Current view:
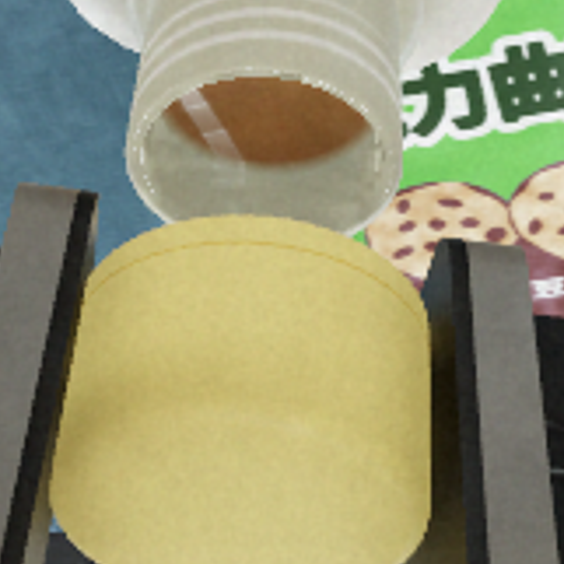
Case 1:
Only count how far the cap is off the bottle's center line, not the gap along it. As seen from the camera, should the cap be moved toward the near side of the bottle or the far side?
near

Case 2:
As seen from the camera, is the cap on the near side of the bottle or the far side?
far
